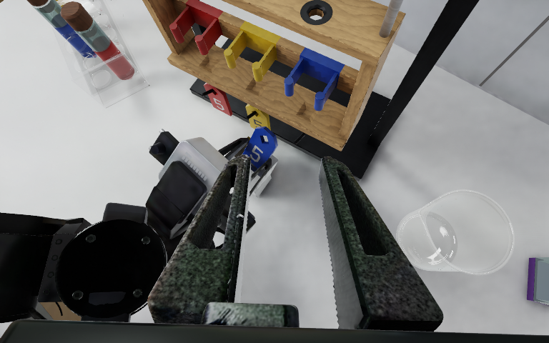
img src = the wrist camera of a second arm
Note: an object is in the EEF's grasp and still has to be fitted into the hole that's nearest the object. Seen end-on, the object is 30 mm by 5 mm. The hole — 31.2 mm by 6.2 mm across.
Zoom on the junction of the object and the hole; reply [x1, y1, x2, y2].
[210, 110, 310, 210]
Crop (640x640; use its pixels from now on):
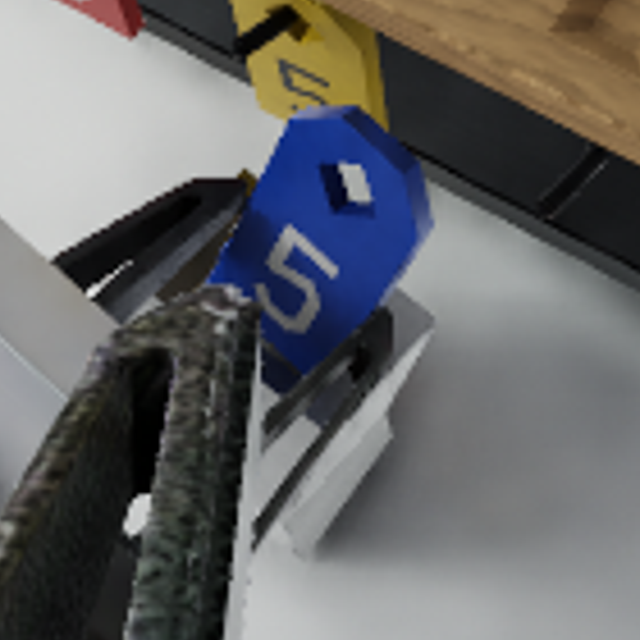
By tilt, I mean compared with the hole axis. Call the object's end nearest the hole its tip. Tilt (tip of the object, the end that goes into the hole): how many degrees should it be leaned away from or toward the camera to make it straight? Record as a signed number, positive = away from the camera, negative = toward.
5.2°
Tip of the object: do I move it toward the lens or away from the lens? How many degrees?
Away from the lens, 5.2°
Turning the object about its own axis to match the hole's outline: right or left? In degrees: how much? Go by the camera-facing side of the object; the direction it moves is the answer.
right, 4.7 degrees
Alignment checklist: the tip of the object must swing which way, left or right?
right
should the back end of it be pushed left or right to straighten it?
left
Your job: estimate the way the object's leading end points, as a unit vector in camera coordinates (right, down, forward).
[-0.37, 0.52, 0.77]
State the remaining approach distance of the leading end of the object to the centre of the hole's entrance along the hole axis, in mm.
0.8 mm
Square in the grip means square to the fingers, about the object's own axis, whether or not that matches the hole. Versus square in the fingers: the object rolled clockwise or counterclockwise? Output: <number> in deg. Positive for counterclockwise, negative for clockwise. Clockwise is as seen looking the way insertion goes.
-1.0
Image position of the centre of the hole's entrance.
x=267, y=332
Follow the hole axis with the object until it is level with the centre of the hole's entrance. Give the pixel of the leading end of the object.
x=270, y=333
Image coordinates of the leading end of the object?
x=271, y=331
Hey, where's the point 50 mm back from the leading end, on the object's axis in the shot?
x=363, y=168
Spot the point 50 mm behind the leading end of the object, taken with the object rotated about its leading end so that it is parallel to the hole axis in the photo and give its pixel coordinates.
x=339, y=179
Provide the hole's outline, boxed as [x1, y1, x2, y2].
[192, 272, 341, 394]
